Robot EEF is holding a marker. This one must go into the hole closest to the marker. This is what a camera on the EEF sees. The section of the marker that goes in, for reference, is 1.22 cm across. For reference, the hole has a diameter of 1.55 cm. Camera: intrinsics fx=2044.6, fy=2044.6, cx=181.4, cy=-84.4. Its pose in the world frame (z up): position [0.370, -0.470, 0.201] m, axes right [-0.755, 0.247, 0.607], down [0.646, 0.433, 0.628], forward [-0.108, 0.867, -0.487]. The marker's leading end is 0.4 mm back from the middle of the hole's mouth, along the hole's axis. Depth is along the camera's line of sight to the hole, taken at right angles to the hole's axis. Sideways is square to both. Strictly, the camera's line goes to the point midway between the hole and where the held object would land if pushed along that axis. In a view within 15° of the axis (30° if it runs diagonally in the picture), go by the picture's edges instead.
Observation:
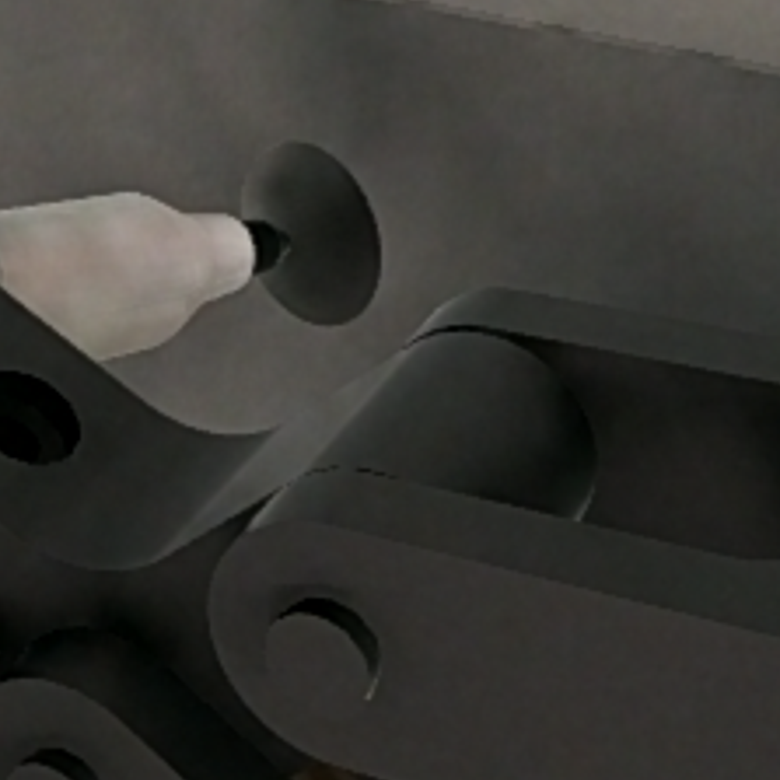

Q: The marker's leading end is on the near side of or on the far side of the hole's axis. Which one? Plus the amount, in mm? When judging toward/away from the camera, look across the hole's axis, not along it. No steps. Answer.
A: Far side, 2.3 mm

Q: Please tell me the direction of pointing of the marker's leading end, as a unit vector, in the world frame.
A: [-0.64, 0.76, 0.09]

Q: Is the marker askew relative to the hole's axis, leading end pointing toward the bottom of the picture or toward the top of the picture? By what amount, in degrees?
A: Down, 7°

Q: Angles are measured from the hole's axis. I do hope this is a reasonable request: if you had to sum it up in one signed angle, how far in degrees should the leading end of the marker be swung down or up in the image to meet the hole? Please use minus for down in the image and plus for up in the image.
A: +7°

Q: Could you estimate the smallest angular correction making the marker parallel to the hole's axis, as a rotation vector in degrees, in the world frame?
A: [-4, -4, 5]

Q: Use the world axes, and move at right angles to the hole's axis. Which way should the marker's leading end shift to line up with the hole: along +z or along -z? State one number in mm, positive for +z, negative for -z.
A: 1.3

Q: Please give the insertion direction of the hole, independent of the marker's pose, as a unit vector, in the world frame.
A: [-0.71, 0.70, 0.00]
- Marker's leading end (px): (286,240)
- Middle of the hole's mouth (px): (308,234)
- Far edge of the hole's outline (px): (249,257)
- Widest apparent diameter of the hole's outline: 192 px
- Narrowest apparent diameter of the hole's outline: 131 px
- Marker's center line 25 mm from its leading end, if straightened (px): (57,330)
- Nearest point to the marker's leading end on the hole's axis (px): (305,235)
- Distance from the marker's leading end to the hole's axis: 2.3 mm
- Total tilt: 8°
